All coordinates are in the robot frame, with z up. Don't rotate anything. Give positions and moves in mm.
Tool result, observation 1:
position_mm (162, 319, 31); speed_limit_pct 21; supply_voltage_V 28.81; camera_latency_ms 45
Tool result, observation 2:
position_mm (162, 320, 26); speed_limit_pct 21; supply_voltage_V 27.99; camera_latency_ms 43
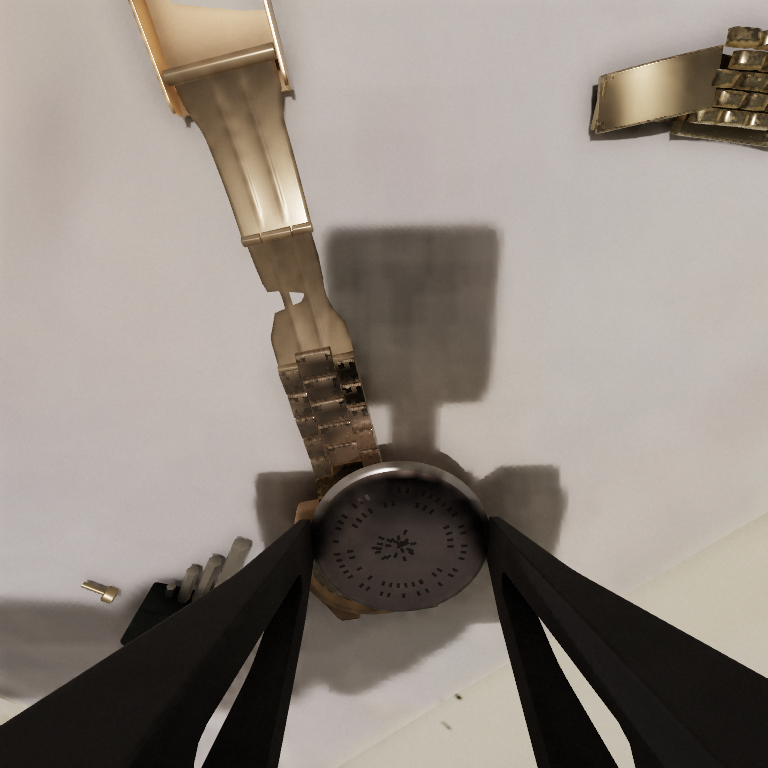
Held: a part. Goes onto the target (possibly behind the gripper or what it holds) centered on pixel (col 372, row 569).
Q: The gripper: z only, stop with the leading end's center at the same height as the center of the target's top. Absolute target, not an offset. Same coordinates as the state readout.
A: (162, 320, 16)

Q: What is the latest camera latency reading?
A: 43 ms

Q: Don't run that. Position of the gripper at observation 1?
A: (162, 319, 31)
